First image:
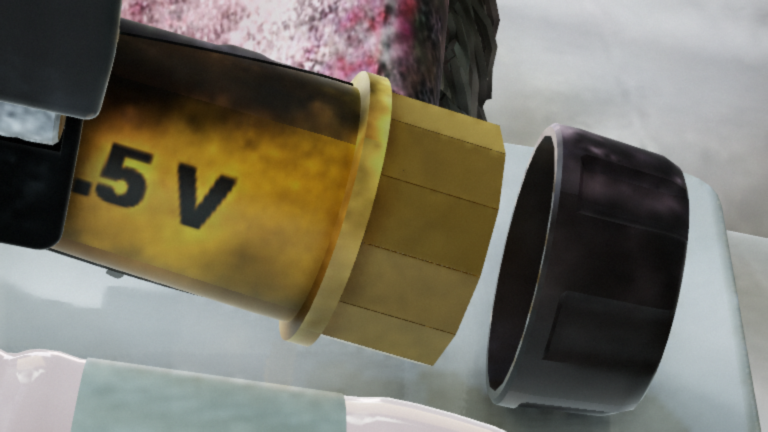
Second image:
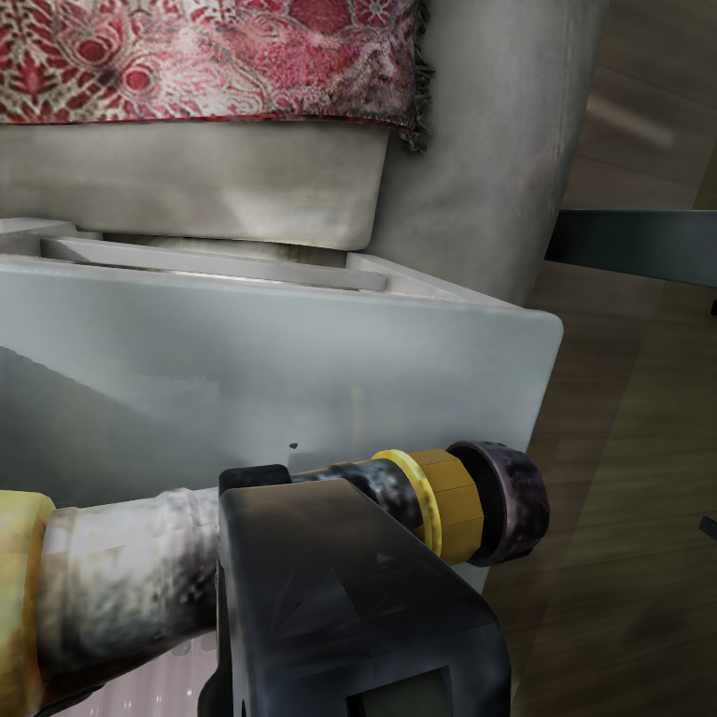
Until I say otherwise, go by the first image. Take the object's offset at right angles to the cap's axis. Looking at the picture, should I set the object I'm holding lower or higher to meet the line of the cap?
lower
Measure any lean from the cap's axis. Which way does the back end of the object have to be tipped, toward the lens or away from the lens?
Away from the lens
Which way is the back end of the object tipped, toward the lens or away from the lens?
Toward the lens
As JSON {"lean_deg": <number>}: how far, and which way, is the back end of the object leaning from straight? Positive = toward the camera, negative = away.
{"lean_deg": 6.1}
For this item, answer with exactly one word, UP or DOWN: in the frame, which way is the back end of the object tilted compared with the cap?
UP
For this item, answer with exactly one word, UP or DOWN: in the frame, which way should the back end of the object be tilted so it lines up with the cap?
DOWN
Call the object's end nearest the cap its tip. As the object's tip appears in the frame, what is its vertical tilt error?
Tip tilted down
